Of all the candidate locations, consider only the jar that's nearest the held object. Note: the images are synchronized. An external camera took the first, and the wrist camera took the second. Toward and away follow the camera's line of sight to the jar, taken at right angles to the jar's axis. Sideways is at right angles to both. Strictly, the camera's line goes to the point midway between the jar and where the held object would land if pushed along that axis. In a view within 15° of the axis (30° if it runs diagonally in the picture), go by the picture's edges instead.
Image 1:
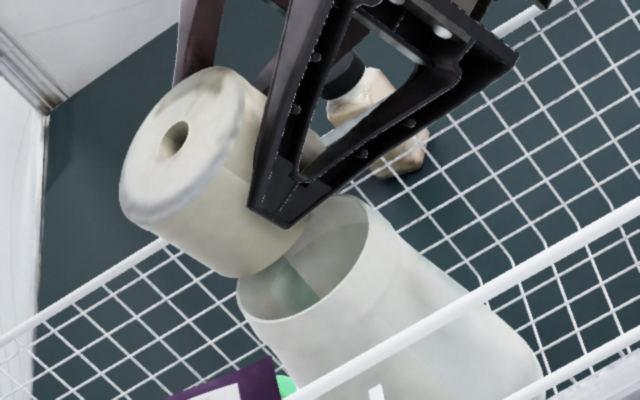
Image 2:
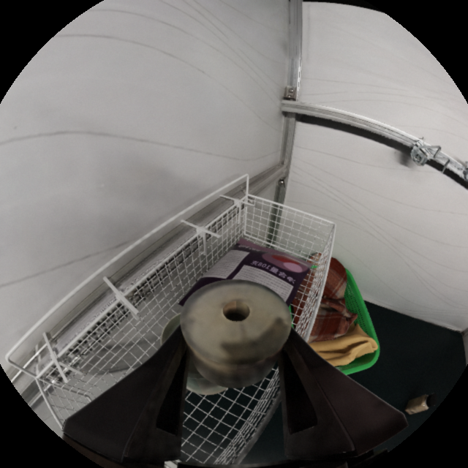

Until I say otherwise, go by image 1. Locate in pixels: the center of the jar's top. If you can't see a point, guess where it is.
(302,256)

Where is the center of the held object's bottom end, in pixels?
(264,201)

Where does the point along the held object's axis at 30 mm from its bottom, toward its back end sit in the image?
(190,150)

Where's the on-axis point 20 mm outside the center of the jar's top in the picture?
(260,211)

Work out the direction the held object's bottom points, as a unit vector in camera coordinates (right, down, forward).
[0.67, 0.47, 0.57]

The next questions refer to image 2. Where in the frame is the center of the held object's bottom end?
(234,349)

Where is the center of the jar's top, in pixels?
(194,339)

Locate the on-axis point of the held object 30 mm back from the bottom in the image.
(235,319)

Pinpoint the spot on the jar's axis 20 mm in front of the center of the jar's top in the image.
(189,327)

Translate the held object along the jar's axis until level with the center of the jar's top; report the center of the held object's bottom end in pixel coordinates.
(234,351)

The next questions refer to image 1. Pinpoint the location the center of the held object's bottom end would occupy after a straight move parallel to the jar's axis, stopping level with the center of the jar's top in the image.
(276,213)

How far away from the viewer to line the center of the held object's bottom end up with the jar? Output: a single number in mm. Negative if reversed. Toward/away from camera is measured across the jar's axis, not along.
-25.7

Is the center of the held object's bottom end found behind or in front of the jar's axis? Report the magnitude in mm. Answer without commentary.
behind, 25.7 mm

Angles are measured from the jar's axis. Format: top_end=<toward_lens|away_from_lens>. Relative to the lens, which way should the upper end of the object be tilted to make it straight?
top_end=away_from_lens

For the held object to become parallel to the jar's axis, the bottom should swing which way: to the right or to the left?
left

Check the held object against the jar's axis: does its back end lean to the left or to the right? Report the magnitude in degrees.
left, 11.3°

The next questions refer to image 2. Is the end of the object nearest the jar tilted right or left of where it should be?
left

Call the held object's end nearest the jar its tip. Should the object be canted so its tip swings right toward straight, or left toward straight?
Right
